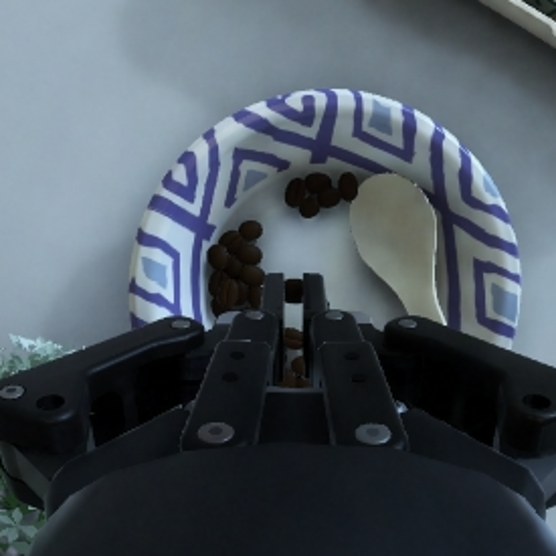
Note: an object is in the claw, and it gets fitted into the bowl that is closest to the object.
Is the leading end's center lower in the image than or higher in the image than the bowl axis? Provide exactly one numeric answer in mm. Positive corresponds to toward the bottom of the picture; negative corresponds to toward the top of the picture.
-1
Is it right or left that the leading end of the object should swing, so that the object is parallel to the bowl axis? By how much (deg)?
Unclear from this view: somewhere between 29° left and 6° right. I'd look again from closer, or from another side.
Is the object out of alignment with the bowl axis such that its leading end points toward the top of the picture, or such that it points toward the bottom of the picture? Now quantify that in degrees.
Can't tell exactly from this view: somewhere between 38° up and 3° up. I'd look again from closer, or from another side.
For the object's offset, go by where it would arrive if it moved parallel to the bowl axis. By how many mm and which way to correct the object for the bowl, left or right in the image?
18 mm right
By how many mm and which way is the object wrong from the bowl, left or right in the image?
18 mm left
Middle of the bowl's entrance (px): (340, 289)
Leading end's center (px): (294, 289)
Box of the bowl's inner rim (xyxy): [155, 111, 503, 464]
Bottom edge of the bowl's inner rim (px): (339, 466)
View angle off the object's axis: 19°
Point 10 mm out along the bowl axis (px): (346, 290)
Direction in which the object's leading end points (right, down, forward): [-0.05, -0.14, 0.99]
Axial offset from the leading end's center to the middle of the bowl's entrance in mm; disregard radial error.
Can't tell exactly from nearly end-on: roughly 0 to 11 mm. A side view would help.
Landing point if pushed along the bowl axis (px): (291, 288)
